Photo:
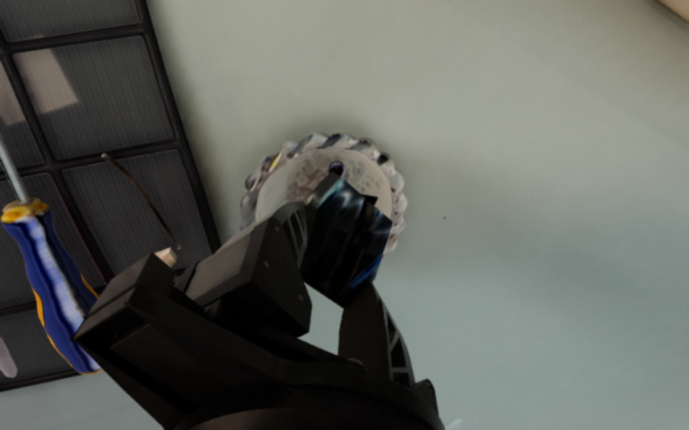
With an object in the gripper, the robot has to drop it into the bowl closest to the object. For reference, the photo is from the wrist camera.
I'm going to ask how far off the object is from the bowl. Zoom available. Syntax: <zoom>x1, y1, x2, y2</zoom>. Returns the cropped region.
<zoom>200, 130, 450, 380</zoom>
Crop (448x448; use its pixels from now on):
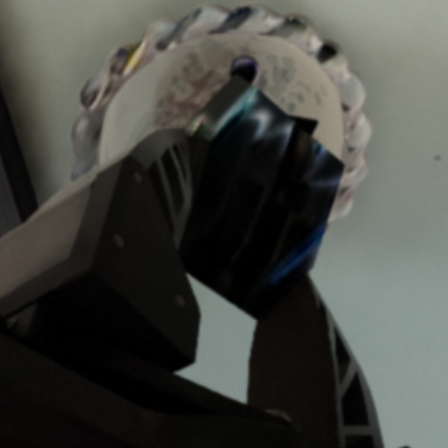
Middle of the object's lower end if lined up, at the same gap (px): [234, 188]
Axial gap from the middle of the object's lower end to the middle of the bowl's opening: 20.9 mm
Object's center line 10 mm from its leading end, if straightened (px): [243, 206]
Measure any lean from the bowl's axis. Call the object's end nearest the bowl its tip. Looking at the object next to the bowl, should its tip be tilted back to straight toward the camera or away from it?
Its tip should be tilted back toward the camera.
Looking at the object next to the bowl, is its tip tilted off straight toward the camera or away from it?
Its tip is tilted off away from the camera.
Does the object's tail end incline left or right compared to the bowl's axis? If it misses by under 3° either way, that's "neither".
Right
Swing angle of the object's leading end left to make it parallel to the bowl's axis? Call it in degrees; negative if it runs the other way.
-13
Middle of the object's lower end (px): [237, 188]
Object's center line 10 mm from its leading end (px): [250, 199]
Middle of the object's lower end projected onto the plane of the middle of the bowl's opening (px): [228, 154]
